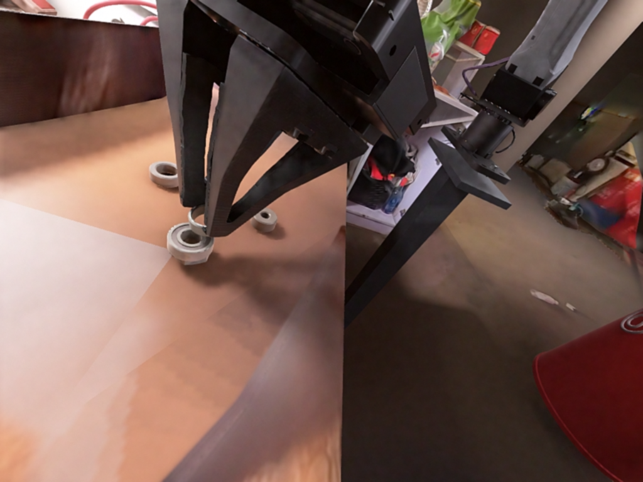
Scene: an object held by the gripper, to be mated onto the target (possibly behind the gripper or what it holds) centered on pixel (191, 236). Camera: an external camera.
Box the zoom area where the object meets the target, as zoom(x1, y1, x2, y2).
zoom(140, 180, 290, 330)
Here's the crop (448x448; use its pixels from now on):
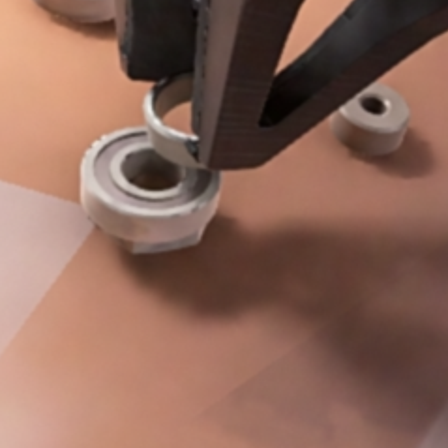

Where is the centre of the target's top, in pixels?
[154, 168]

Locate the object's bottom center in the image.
[204, 131]

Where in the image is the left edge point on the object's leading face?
[147, 129]

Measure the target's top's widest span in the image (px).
142 px

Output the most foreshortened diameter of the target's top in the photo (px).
91 px

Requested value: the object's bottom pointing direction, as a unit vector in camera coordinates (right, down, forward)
[-0.26, 0.63, 0.73]

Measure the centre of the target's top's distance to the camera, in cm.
14.8 cm

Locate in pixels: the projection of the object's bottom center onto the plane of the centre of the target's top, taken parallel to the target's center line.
[200, 154]

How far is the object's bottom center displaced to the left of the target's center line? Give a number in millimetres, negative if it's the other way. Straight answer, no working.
-7.0

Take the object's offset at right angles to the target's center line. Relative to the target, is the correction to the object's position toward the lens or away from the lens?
Toward the lens

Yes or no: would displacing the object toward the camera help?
Yes

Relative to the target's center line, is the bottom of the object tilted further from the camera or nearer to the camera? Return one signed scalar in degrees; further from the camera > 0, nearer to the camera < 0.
5

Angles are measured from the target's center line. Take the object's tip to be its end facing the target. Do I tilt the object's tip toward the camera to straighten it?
Yes.
